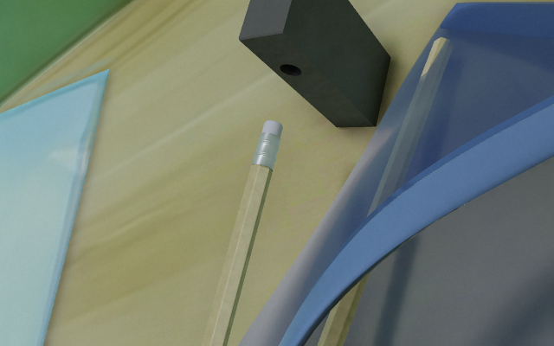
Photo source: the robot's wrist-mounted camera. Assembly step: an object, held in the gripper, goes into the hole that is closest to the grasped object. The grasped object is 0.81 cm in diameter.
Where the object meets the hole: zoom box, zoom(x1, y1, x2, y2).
zoom(140, 0, 380, 240)
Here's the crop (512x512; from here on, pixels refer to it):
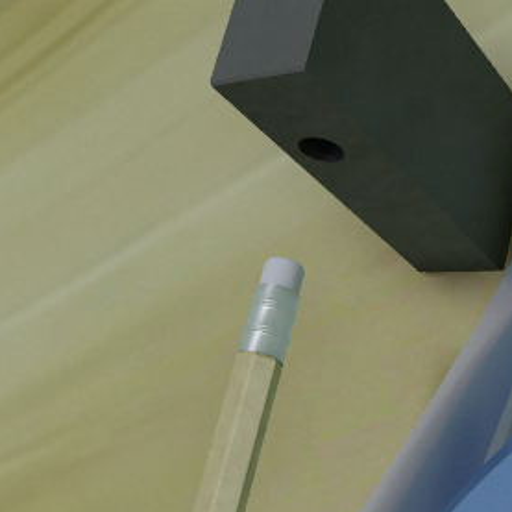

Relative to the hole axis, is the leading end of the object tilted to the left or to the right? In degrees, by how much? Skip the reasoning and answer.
0°

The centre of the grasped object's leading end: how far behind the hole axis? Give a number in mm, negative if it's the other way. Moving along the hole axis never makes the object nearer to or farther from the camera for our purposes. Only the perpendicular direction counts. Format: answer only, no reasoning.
-5.1

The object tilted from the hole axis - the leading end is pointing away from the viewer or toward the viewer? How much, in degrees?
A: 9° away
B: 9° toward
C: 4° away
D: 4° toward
C

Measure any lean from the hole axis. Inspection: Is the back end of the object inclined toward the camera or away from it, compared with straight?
The back end is inclined 4° toward the camera.
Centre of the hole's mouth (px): (321, 150)
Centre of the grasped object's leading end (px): (285, 264)
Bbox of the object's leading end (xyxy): [266, 254, 305, 274]
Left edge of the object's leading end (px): (266, 259)
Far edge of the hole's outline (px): (318, 160)
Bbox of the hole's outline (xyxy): [297, 137, 344, 162]
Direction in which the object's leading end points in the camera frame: [0.24, -0.92, 0.32]
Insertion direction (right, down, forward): [0.25, -0.93, 0.26]
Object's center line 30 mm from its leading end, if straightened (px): (240, 430)
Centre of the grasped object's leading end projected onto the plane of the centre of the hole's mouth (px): (320, 136)
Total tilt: 4°
